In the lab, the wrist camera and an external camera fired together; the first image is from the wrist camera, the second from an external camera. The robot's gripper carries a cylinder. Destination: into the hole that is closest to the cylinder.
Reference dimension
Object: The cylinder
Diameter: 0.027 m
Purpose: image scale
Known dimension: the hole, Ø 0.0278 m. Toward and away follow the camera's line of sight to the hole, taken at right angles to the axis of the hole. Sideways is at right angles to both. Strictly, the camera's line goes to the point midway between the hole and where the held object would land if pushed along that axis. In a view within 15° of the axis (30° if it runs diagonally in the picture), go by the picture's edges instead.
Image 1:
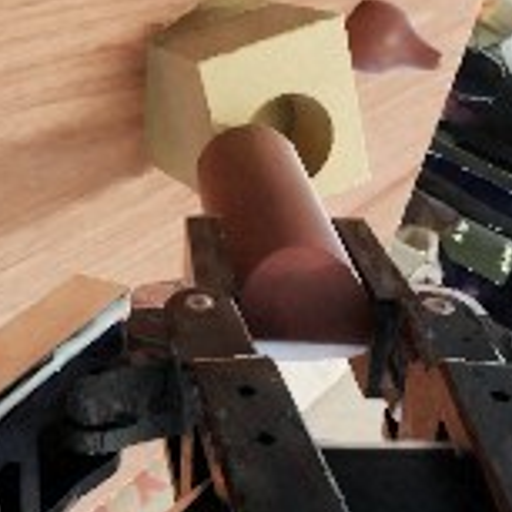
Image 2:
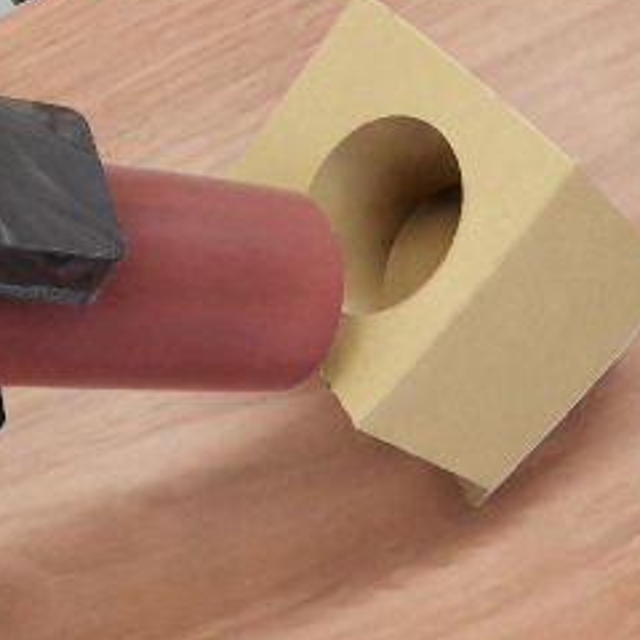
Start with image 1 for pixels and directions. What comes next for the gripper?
Tilt the cylinder's rear end 14° up in the image and 9° away from the camera, pivoting on its leading end. Shift the cylinder 12.5 mm up in the image and 10.0 mm away from the camera. Then guide it straight in.
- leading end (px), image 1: [246, 171]
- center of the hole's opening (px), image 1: [288, 142]
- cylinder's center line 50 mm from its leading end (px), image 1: [279, 269]
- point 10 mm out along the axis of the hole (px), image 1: [305, 151]
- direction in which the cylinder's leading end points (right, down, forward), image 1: [0.00, -0.43, 0.90]
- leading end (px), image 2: [276, 289]
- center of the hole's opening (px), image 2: [376, 212]
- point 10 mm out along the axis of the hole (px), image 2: [334, 184]
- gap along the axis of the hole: 7.0 mm
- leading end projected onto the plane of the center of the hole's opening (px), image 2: [306, 306]
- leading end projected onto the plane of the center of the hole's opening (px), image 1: [236, 164]
